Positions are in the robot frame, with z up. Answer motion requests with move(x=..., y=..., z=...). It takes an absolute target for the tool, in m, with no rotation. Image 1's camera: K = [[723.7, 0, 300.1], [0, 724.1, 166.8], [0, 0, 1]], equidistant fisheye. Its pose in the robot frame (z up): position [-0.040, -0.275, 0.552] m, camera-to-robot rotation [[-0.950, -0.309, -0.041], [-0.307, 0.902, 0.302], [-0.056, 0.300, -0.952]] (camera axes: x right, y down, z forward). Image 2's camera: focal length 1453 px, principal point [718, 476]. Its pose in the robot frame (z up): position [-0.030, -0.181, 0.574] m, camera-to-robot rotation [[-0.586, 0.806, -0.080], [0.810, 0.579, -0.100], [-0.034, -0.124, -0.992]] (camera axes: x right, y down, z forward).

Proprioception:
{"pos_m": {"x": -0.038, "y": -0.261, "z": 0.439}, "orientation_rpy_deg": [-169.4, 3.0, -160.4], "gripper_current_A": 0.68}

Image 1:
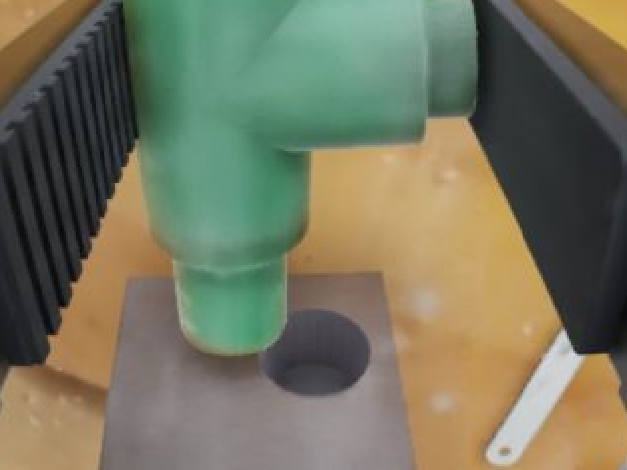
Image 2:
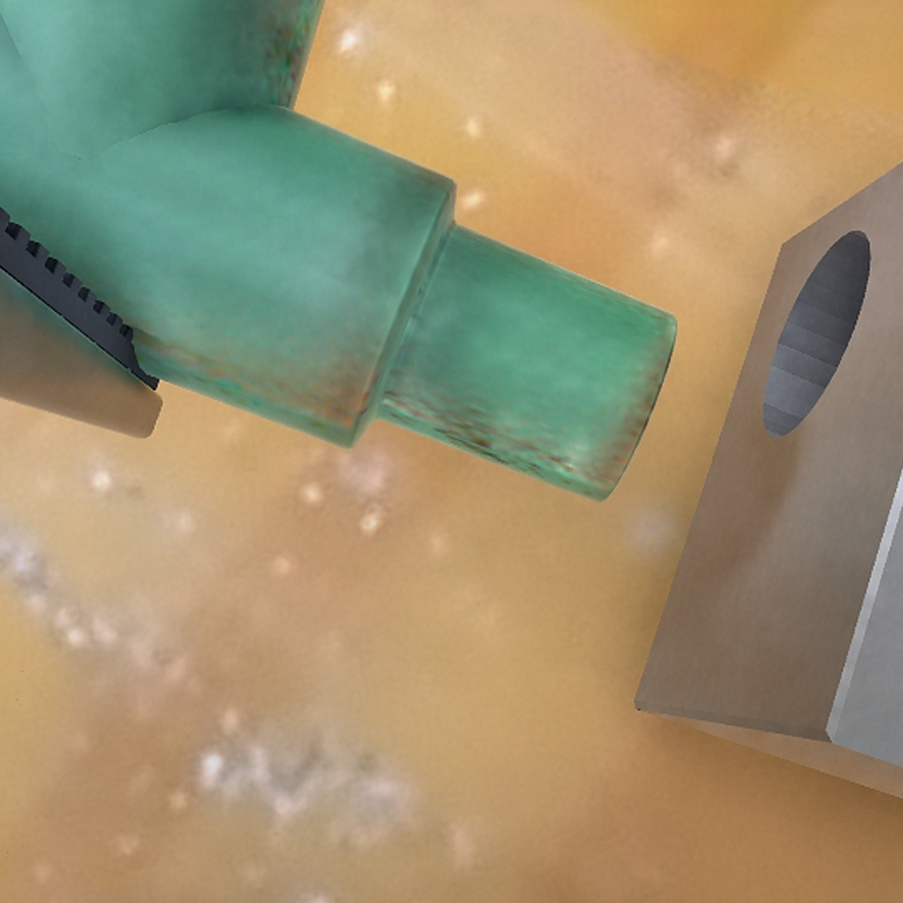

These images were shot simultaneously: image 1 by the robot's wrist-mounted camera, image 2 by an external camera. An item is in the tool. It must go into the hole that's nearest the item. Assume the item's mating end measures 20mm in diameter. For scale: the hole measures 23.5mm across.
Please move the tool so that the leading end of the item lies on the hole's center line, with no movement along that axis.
move(x=-0.052, y=-0.267, z=0.433)
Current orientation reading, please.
[-169.4, 3.0, -160.4]
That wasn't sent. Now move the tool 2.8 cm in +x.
move(x=-0.010, y=-0.261, z=0.439)
